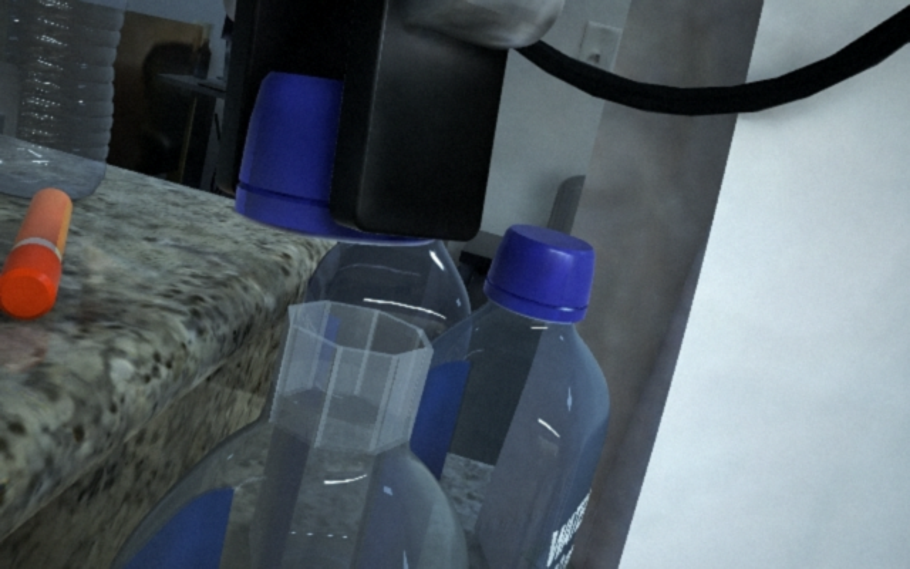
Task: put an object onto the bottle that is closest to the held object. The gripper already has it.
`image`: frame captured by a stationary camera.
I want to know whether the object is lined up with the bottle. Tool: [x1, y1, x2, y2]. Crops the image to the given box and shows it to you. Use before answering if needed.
[30, 20, 500, 490]
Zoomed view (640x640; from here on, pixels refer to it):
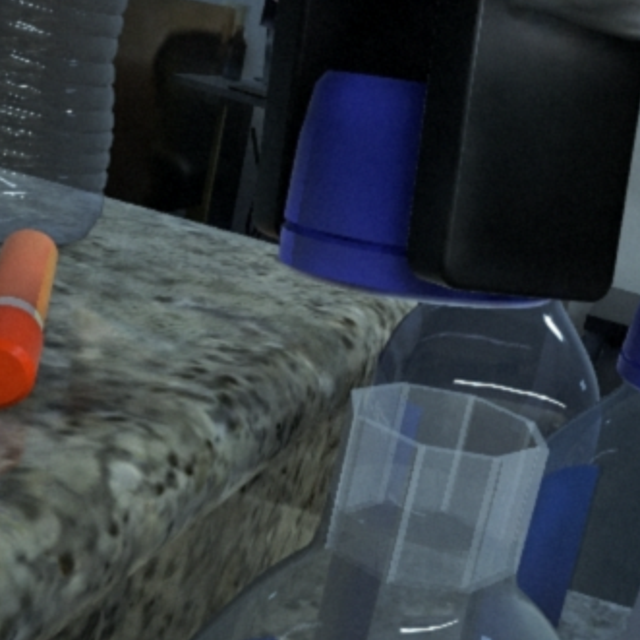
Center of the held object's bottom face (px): [420, 281]
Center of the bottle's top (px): [449, 419]
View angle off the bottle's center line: 72°
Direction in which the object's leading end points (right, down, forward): [-0.15, 0.97, 0.19]

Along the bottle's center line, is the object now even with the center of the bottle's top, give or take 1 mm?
No
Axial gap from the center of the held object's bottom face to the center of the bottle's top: 1.77 cm
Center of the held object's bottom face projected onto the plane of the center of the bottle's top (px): [387, 427]

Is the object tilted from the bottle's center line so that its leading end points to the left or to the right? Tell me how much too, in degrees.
Right, 6°

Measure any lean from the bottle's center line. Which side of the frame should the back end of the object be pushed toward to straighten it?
Right

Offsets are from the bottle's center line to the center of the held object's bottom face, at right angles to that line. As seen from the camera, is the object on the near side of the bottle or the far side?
near

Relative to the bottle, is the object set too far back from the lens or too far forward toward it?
Too far forward toward the lens, 8.2 mm.

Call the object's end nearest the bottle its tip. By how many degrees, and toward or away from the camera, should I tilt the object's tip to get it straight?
3 degrees, away from the camera.

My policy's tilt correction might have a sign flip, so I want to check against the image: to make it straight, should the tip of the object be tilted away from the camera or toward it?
The tip should be tilted away from the camera.
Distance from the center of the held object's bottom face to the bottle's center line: 1.07 cm
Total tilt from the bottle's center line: 7°
